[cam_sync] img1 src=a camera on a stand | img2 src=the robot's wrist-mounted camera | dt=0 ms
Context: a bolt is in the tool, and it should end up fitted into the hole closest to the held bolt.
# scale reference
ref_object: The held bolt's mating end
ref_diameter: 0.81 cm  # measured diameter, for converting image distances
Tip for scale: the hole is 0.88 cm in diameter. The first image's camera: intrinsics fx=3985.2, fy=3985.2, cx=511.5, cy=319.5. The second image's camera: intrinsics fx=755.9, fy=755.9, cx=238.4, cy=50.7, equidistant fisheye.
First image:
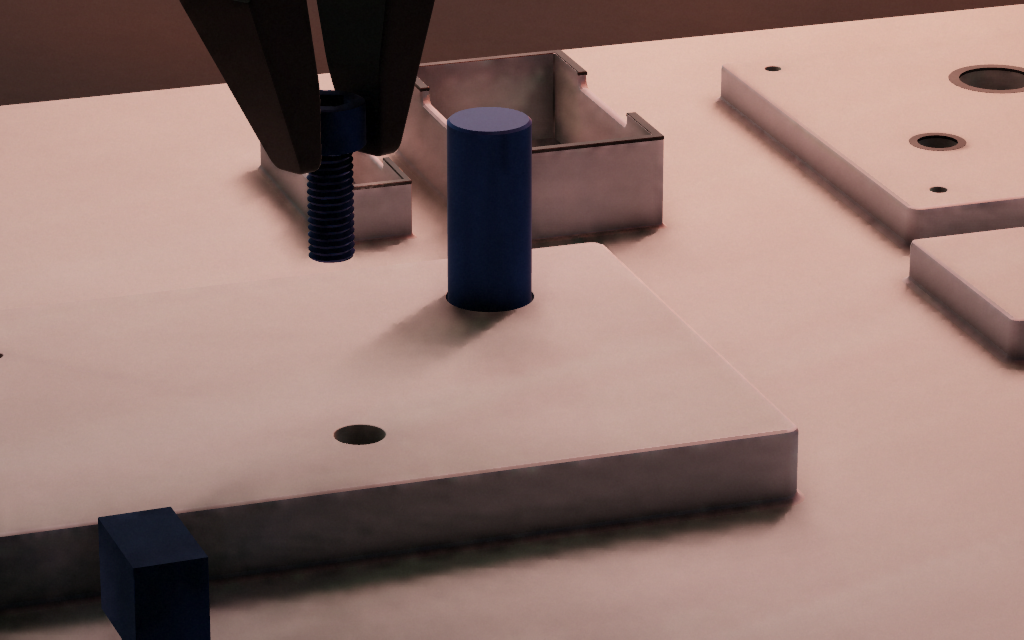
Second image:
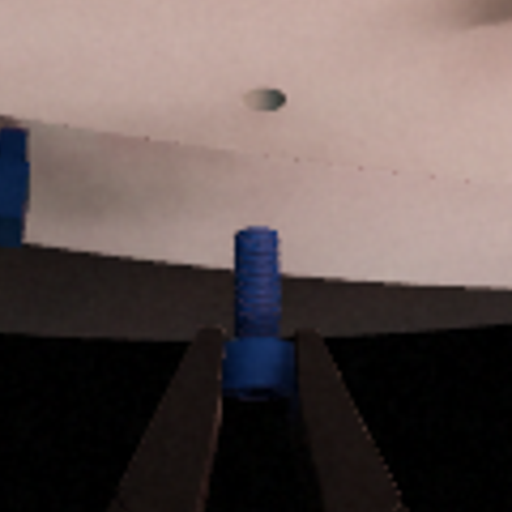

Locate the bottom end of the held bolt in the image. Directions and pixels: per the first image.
[331, 255]
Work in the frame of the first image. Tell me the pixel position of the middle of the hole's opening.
[359, 434]
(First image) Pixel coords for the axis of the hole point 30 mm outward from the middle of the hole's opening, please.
[357, 274]
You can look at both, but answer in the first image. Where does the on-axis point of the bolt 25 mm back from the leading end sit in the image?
[328, 119]
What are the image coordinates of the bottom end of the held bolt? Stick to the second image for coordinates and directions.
[256, 235]
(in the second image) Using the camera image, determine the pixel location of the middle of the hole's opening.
[263, 100]
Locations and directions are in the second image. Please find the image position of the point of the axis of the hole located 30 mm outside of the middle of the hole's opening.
[265, 236]
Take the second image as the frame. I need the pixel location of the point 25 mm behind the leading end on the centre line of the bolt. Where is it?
[257, 373]
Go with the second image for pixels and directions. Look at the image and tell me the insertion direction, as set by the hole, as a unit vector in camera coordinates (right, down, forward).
[0.01, -0.80, 0.60]
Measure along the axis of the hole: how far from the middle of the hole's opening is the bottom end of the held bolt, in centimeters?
3.21 cm
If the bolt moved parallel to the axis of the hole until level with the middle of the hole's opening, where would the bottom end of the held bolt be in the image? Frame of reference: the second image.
[255, 85]
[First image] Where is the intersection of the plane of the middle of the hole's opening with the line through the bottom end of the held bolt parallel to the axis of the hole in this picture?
[334, 426]
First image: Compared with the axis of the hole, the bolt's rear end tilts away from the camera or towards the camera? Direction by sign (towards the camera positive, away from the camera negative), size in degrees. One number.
0
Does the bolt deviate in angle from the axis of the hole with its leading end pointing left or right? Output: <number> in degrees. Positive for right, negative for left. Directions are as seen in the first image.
0
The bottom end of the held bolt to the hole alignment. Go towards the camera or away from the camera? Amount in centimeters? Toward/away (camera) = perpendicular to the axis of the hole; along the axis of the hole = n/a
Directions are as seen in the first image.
towards, 0.37 cm
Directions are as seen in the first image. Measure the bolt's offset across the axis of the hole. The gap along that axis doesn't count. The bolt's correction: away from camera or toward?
Toward the camera.
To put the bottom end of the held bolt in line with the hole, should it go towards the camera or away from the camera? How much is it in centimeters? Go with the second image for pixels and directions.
away, 0.55 cm
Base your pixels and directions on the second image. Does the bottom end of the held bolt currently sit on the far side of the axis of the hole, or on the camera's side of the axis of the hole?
camera's side
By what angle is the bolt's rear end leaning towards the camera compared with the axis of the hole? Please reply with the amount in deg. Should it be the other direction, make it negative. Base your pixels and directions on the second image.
0
